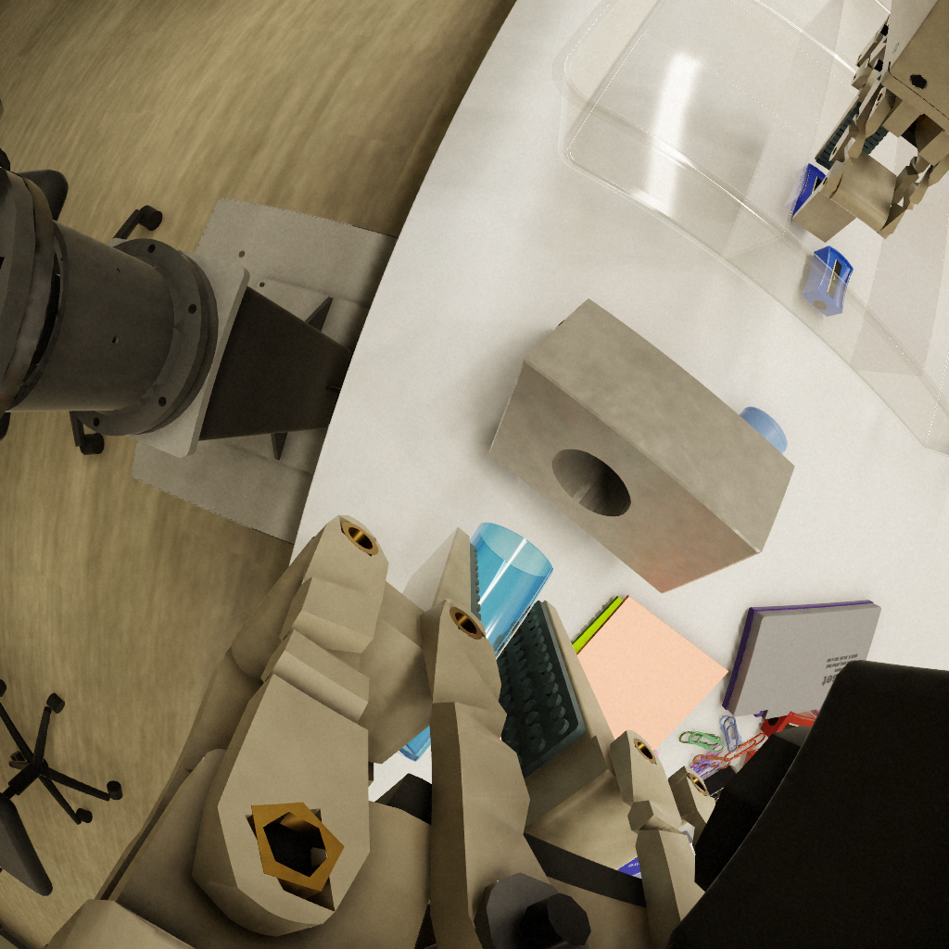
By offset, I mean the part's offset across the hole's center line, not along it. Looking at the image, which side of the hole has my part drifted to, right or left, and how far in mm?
Left, 5 mm
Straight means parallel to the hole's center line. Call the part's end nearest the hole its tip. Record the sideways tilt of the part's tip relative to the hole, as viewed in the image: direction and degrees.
Left, 5°
